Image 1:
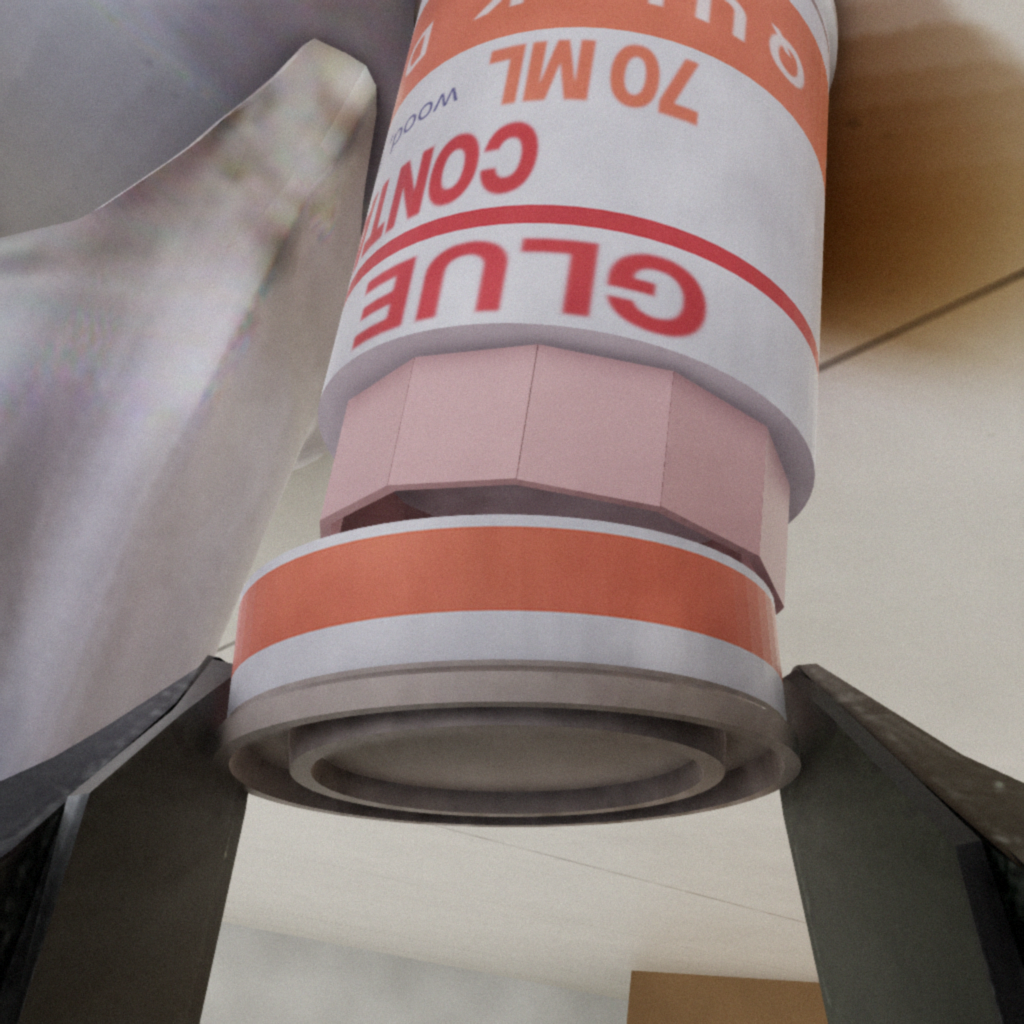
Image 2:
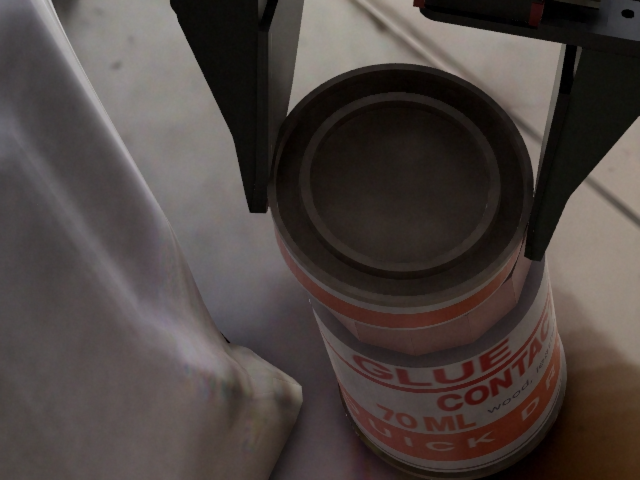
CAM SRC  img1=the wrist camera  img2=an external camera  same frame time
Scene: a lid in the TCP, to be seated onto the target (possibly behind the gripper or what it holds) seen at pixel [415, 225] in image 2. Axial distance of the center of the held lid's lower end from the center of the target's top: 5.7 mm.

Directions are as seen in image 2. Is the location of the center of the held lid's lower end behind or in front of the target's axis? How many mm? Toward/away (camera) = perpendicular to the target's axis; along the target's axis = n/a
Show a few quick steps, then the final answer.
Image 2: leading end at (398, 214), target at (415, 225)
Image 1: leading end at (508, 623), target at (545, 587)
Let g be the gap along the axis, d the offset away from image 2's camera, and s the offset to the right in image 2
s ≈ -3.7 mm
In image 2 it looks 4.1 mm out along the axis: 0.47 g + 0.88 d = 4.1
In image 1 it looks 5.4 mm out along the axis: 0.93 g - 0.33 d - 0.15 s = 5.4
Solving: g = 5.8 mm, d = 1.6 mm
Answer: Behind, 1.6 mm
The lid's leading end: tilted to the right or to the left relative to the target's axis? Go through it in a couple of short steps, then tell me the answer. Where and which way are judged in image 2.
Leading end at (398, 214)
20 mm back along its center line: (400, 180)
If it were straight, that would be at (389, 178)
The difference has a component of 10.1 px to the right
At about 3.82 px/mm, that's 10.1 / 3.82 = 2.6 mm
Its back end leans asin(2.6 / 20) = 7° that way, so its leading end points to the left
Answer: Left
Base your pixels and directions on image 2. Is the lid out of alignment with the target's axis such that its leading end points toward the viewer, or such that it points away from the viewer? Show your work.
If it were straight, the lid would be seen about 29° from end-on
It's seen about 26° from end-on
Its back end leans 29 - 26 = 3° toward the viewer, so its leading end points away from the viewer
Answer: Away
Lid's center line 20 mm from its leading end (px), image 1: (508, 778)
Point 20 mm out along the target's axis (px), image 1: (523, 735)
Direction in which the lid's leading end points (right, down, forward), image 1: [0.00, -0.91, 0.42]
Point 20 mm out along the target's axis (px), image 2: (406, 190)
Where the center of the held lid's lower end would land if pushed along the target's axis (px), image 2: (400, 223)
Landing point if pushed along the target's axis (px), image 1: (514, 582)
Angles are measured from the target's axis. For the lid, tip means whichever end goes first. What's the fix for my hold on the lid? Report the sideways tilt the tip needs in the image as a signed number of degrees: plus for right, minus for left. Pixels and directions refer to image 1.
8°
